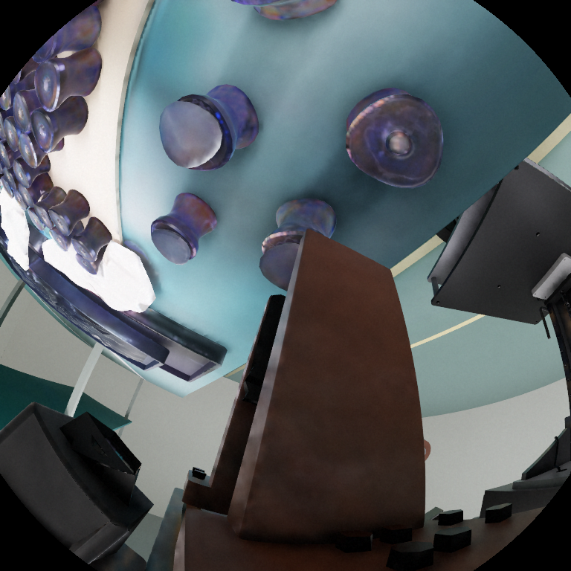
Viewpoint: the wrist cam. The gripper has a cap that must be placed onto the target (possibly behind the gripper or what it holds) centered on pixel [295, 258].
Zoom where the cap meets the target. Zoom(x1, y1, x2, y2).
zoom(230, 170, 380, 320)
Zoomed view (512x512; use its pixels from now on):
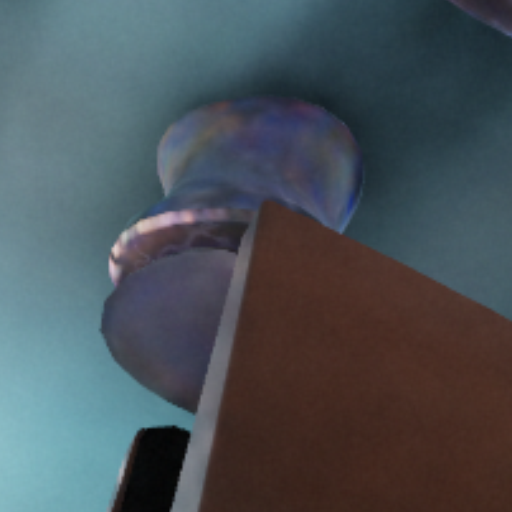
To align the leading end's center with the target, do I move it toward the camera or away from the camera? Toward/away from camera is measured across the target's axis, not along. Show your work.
Leading end at [211, 336], target at [225, 301]
Gap along the axis ≈ 5.4 mm
Pushed straight on, it lands at [224, 295]
Its miss has a component of 4.8 px toward the camera
Scale that way ≈ 7.13 px/mm
Offset = 4.8 / 7.13 = 0.7 mm
So: away
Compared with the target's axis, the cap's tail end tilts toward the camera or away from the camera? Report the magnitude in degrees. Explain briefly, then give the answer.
If it were straight, the cap would be seen about 49° from end-on
It's seen about 41° from end-on
Its tail end leans 49 - 41 = 8° toward the camera, so its leading end points away from the camera
So: toward, 8 deg
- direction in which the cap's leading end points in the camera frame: [0.26, -0.66, 0.71]
